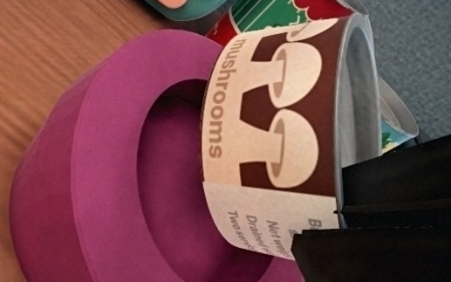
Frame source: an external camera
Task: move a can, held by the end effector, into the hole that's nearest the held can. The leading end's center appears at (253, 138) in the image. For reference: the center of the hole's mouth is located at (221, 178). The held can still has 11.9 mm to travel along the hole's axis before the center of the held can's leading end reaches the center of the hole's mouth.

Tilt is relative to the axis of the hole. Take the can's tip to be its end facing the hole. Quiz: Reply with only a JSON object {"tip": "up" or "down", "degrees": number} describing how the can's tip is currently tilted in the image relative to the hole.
{"tip": "up", "degrees": 15}

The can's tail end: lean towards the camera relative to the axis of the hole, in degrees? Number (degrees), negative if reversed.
-10

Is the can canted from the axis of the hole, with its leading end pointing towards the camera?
yes

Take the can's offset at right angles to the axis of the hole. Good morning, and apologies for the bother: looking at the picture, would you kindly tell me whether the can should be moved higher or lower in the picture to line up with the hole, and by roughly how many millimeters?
Lower, by 9.9 mm

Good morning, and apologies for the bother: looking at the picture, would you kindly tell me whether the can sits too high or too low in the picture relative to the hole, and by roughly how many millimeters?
Too high, by 9.9 mm

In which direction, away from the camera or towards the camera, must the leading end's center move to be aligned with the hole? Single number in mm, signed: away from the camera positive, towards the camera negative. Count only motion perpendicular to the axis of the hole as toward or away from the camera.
-5.7

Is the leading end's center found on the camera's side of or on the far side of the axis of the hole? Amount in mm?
far side, 5.7 mm

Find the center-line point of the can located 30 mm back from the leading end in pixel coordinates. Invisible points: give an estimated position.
(358, 140)

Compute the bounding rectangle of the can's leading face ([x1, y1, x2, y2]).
[197, 33, 288, 247]

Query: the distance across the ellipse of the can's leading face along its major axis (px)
214 px

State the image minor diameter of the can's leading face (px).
90 px

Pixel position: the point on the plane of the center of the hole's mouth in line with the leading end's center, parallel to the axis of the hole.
(224, 146)
